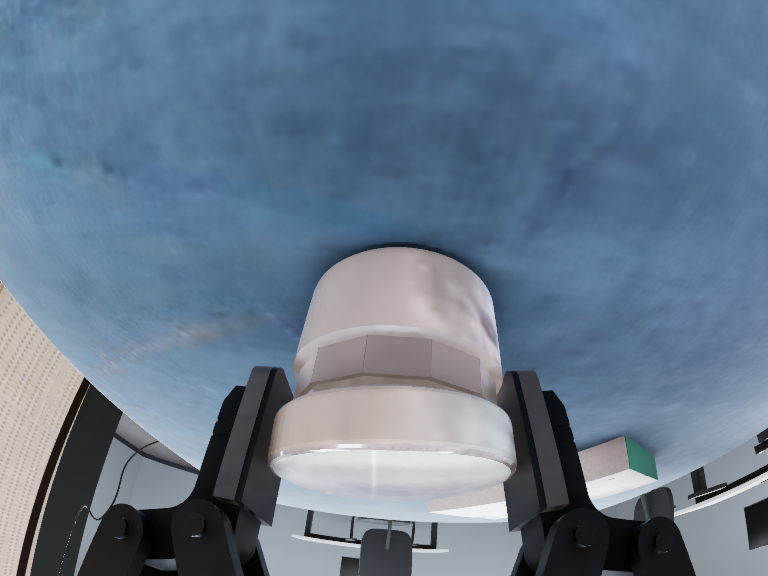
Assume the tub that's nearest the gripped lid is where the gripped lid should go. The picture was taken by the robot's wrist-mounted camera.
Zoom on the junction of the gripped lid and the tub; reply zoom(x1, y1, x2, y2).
zoom(220, 246, 550, 576)
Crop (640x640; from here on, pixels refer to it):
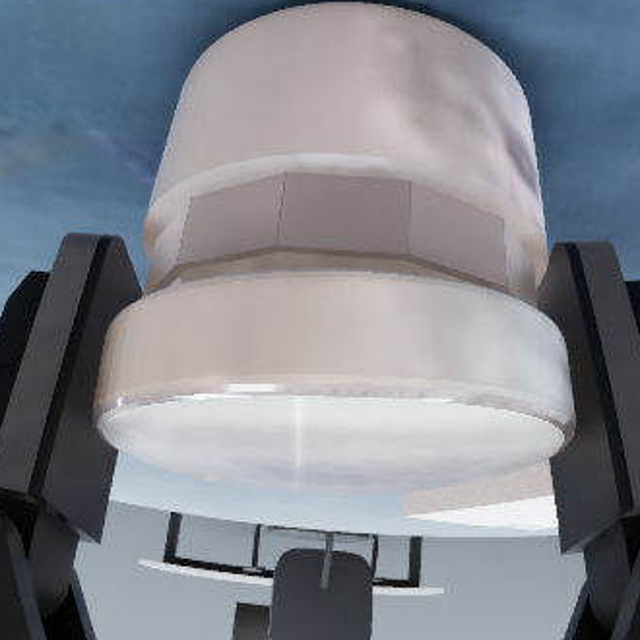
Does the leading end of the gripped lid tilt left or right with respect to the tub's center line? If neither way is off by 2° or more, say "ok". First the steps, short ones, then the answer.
Leading end at (335, 366)
10 mm back along its center line: (333, 440)
If it were straight, that would be at (328, 440)
The difference has a component of 4.4 px right
At about 8.17 px/mm, that's 4.4 / 8.17 = 0.5 mm
Its back end leans asin(0.5 / 10) = 3° that way, so its leading end points left
So: left
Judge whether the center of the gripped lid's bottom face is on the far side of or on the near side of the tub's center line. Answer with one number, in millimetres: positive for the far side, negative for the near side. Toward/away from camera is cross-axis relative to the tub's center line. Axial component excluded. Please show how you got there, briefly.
Leading end at (335, 366), tub at (337, 340)
Gap along the axis ≈ 4.1 mm
Pushed straight on, it lands at (337, 338)
Its miss has a component of 2.1 px to the near side
Scale that way ≈ 2.72 px/mm
Offset = 2.1 / 2.72 = 0.8 mm
So: -0.8
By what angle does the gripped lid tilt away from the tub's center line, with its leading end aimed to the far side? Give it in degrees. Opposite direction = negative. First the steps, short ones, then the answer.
Leading end at (335, 366)
10 mm back along its center line: (333, 440)
If it were straight, that would be at (328, 440)
The difference has a component of 0.1 px to the near side
At about 1.79 px/mm, that's 0.1 / 1.79 = 0.1 mm
Its back end leans asin(0.1 / 10) = 1° that way, so its leading end points to the far side
So: +1
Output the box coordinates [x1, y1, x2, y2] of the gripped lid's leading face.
[107, 262, 564, 423]
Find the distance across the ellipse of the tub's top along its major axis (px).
395 px
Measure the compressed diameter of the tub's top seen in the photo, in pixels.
147 px
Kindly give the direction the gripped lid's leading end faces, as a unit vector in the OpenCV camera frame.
[0.03, -0.74, 0.68]
